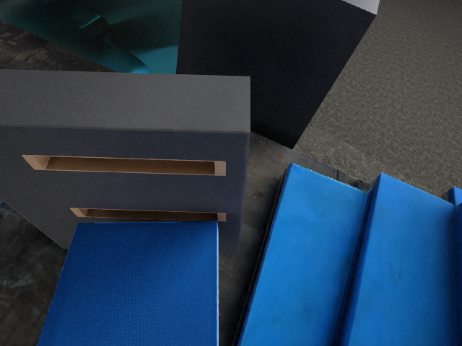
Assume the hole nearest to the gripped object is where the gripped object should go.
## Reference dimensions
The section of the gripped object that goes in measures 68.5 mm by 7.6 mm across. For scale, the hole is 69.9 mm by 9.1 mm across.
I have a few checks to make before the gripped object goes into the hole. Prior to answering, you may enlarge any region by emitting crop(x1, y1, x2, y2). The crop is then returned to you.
crop(40, 76, 310, 346)
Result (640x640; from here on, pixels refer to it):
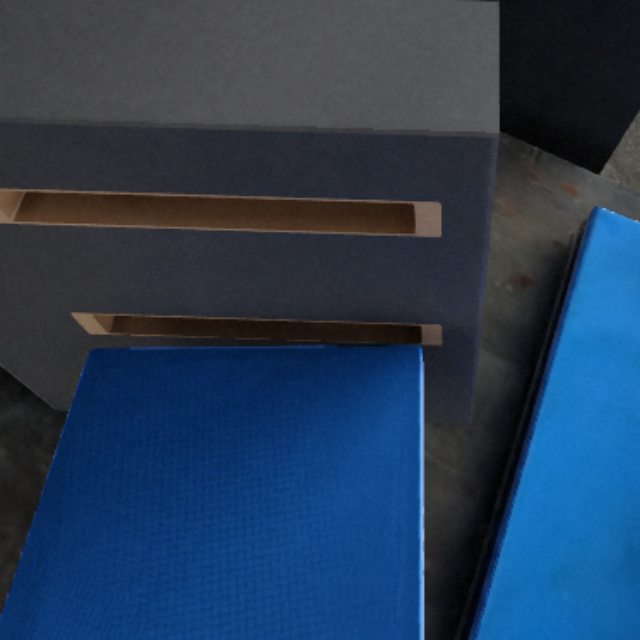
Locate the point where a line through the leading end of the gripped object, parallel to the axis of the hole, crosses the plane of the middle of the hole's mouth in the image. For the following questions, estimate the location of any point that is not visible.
[266, 323]
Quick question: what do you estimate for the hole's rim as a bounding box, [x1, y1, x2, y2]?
[91, 314, 422, 343]
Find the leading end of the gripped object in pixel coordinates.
[261, 350]
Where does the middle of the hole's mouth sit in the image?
[260, 329]
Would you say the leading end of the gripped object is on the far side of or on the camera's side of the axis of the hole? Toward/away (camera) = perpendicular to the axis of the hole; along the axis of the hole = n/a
camera's side
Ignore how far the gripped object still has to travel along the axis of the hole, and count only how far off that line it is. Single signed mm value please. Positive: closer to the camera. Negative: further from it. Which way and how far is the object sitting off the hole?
3.5
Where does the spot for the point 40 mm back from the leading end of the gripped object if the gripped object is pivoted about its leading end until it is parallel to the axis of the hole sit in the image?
[222, 556]
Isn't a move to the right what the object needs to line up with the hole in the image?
No
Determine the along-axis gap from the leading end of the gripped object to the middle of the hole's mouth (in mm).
6.2 mm
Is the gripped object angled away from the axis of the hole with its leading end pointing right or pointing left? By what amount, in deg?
left, 1.2 deg
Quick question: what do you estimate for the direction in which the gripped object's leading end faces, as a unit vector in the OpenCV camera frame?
[0.01, -0.83, 0.55]
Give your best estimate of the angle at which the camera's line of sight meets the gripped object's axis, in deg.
66.5 deg
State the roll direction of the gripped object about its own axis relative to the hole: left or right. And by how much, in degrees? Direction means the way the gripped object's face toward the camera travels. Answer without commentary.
left, 0.7 deg
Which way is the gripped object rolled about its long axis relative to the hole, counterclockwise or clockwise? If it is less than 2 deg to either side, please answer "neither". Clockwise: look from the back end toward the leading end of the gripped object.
neither
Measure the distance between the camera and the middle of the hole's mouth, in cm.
16.7 cm
